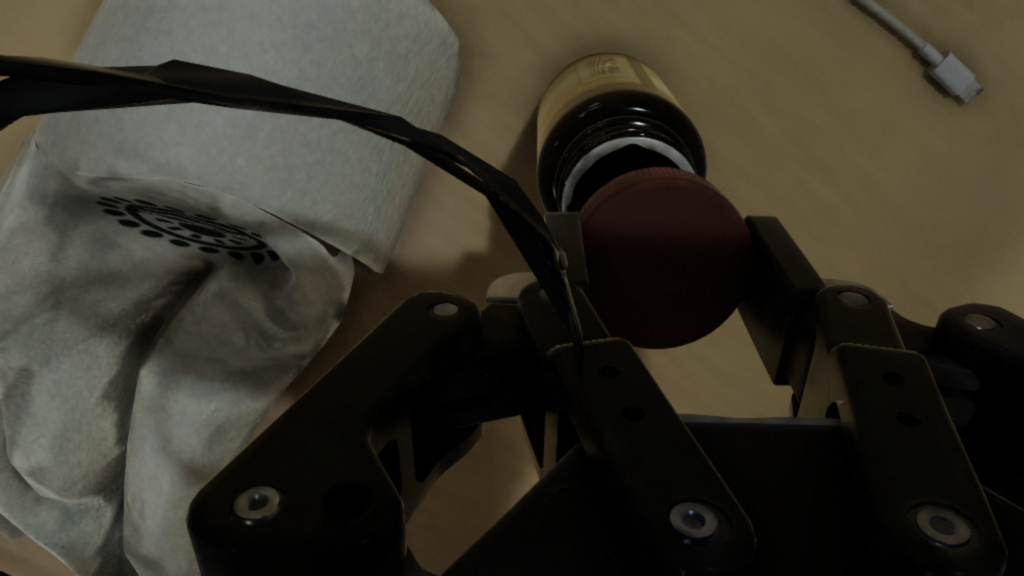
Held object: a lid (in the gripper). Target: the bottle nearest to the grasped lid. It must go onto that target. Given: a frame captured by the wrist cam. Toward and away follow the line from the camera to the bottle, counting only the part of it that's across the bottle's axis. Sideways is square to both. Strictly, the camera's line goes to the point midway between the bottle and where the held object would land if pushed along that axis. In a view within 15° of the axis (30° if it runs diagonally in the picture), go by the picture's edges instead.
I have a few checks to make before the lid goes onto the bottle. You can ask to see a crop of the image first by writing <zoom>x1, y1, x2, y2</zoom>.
<zoom>530, 40, 820, 330</zoom>
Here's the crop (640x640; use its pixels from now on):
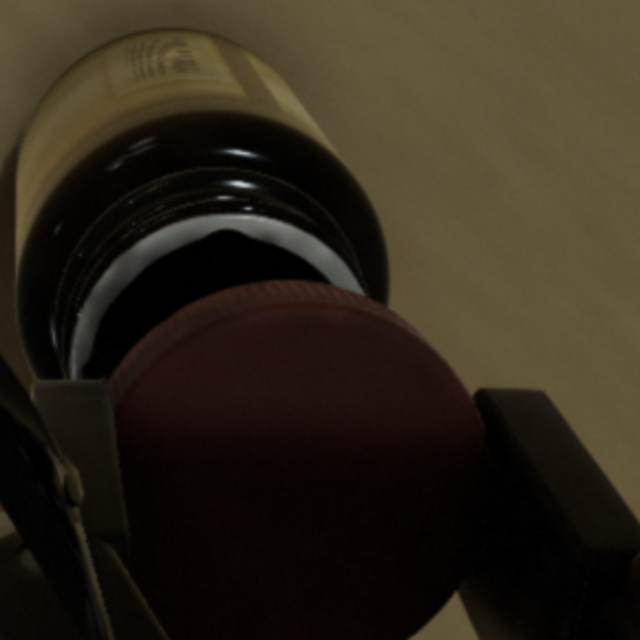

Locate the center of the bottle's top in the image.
(222, 365)

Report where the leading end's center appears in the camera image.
(273, 470)

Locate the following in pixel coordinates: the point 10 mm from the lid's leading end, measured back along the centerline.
(289, 501)

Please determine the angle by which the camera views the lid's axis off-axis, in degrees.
21

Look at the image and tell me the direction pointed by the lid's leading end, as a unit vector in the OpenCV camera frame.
[0.02, -0.36, 0.93]

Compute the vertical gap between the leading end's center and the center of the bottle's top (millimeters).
16

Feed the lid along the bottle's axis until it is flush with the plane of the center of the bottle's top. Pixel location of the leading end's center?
(254, 412)

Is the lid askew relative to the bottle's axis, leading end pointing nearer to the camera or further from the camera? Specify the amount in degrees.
6 degrees further

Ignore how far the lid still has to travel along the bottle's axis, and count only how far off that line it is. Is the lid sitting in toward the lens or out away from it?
out

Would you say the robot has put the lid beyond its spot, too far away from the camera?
Yes

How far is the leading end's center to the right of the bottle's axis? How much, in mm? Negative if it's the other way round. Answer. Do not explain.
2
